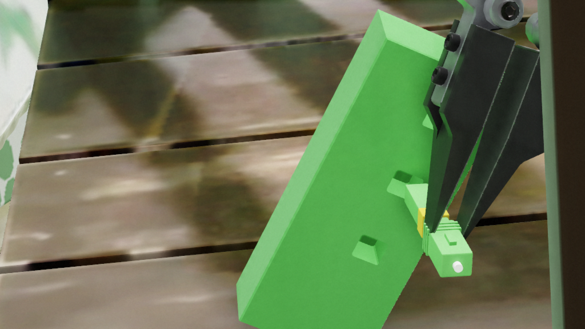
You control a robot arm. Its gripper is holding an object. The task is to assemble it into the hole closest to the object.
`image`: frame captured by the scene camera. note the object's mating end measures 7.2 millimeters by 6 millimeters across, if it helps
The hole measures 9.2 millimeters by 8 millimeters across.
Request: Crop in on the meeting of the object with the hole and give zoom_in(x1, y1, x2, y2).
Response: zoom_in(360, 130, 480, 250)
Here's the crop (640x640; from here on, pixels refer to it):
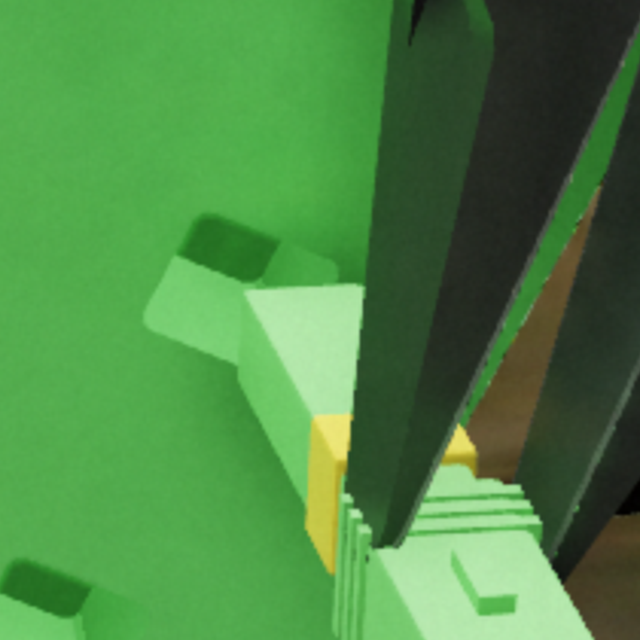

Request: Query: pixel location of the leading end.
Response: (299, 331)

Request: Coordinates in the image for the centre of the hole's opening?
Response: (241, 295)

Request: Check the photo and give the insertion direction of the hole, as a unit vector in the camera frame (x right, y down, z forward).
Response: [-0.06, -0.43, 0.90]

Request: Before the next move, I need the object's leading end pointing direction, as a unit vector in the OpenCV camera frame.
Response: [-0.16, -0.39, 0.91]

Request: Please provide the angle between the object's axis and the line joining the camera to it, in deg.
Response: 27.3

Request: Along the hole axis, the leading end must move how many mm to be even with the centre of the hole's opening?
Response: 2 mm

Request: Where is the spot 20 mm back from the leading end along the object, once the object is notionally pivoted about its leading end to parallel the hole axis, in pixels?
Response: (344, 494)

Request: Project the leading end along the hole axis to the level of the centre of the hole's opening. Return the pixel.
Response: (294, 313)

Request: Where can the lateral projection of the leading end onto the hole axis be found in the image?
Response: (246, 313)

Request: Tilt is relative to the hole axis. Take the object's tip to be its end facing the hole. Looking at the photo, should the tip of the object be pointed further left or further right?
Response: It should be pointed further right.

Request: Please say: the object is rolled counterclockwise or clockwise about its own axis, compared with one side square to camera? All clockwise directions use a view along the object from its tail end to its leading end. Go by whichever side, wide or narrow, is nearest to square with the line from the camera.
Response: clockwise

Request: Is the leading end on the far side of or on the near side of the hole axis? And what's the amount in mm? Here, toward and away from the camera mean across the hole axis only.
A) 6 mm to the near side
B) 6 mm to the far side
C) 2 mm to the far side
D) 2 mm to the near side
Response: C

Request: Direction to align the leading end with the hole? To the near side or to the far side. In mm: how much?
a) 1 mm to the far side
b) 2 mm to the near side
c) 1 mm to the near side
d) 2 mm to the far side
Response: b

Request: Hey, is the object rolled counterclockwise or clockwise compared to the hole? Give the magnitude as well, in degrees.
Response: 24.0 degrees counterclockwise

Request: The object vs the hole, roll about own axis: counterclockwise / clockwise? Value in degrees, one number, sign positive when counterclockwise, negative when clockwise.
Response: +24.0

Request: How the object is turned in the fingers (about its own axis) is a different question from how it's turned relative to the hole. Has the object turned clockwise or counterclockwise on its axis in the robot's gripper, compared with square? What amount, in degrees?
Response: 22.2 degrees counterclockwise
